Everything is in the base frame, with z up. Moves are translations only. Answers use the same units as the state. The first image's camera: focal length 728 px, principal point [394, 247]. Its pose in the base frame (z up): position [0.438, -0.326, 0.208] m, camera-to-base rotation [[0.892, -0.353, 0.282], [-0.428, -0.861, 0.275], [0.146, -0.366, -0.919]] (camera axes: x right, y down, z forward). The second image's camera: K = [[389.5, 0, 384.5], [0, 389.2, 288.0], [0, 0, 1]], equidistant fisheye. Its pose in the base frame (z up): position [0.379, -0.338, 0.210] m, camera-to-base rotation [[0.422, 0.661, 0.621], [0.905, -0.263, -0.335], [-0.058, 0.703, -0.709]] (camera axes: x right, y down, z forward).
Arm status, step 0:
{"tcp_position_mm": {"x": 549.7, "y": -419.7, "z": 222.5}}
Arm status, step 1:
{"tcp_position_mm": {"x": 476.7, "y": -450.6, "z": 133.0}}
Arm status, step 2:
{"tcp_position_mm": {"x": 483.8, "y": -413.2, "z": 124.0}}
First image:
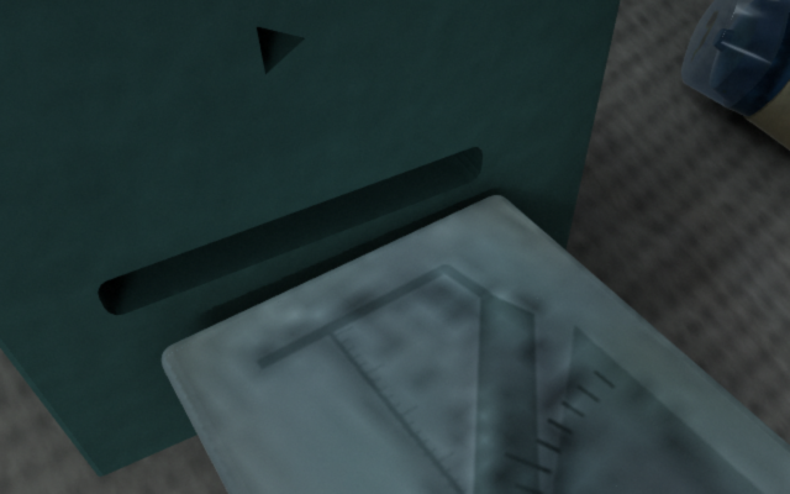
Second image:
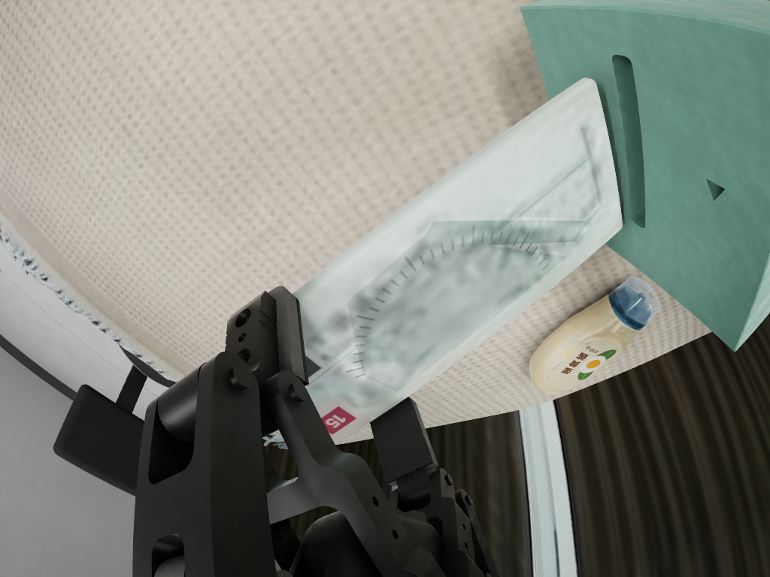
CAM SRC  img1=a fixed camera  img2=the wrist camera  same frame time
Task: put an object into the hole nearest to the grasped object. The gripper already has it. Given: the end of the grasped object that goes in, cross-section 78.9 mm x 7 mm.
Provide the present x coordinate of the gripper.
483.8
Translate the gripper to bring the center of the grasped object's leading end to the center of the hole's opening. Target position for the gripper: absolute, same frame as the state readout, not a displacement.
{"x": 479.8, "y": -403.0, "z": 128.0}
